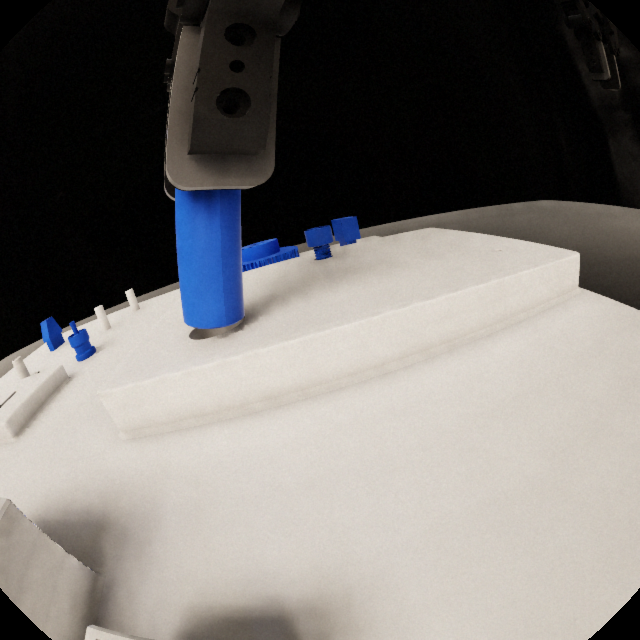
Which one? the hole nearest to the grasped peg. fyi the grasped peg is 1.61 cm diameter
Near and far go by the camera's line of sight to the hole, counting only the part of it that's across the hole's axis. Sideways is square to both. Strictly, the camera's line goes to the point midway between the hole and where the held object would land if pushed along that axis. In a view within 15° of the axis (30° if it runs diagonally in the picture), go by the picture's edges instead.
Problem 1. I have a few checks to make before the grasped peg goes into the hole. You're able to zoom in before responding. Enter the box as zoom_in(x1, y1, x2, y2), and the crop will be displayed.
zoom_in(110, 120, 380, 390)
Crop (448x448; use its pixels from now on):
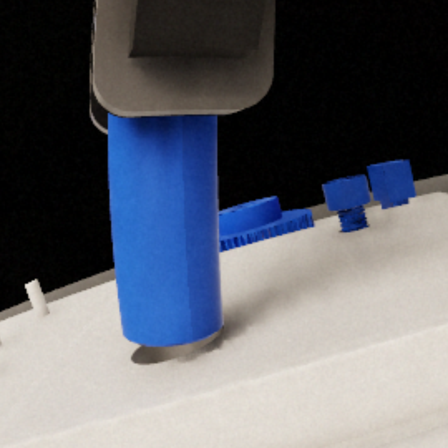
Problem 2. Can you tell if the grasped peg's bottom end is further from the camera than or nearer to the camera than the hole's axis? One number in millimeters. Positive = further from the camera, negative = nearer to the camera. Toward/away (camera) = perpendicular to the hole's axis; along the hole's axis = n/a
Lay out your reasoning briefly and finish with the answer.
Leading end at (173, 329), hole at (176, 340)
Gap along the axis ≈ 3.5 mm
Pushed straight in, it lands at (180, 349)
Its miss has a component of 10.0 px nearer to the camera
Scale that way ≈ 1.81 px/mm
Offset = 10.0 / 1.81 = 5.5 mm
Final answer: -5.5
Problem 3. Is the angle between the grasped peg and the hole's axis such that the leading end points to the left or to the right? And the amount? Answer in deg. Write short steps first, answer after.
Leading end at (173, 329)
30 mm back along its center line: (162, 131)
If it were straight, that would be at (115, 142)
The difference has a component of 48.0 px to the right
At about 6.82 px/mm, that's 48.0 / 6.82 = 7.0 mm
Its top leans asin(7.0 / 30) = 13° that way, so its leading end points to the left
Final answer: 13° left
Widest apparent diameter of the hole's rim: 98 px
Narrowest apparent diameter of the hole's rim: 29 px
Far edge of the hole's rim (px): (172, 328)
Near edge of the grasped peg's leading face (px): (178, 346)
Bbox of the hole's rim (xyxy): [131, 319, 223, 363]
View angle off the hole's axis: 73°
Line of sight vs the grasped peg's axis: 72°
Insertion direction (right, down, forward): [0.22, 0.90, 0.37]
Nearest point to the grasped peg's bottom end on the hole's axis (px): (170, 321)
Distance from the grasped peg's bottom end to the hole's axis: 5.6 mm
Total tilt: 14°
